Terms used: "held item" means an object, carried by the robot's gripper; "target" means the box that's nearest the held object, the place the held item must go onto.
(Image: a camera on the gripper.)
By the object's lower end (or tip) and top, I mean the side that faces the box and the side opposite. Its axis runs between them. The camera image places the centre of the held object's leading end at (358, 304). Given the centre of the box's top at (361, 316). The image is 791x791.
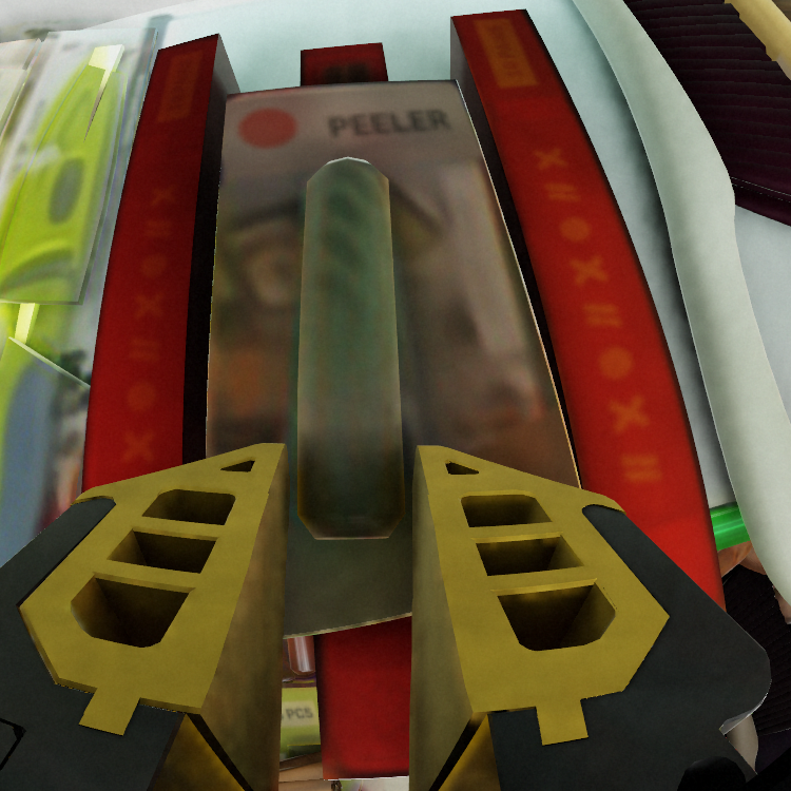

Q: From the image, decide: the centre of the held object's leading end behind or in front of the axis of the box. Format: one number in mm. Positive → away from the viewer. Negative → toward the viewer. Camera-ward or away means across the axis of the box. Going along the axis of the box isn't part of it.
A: -0.1
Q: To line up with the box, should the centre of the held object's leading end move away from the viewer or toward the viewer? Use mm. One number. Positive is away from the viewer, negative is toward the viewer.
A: 0.1
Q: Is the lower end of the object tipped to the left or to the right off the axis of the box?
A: left
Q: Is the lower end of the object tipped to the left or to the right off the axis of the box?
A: left
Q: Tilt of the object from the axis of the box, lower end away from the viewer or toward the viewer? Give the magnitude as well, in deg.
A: away, 1.8 deg
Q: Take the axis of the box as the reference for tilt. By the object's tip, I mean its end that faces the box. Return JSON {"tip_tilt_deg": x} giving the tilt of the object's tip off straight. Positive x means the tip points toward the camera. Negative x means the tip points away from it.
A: {"tip_tilt_deg": -1.8}
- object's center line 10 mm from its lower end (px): (358, 283)
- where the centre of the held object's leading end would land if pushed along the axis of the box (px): (361, 317)
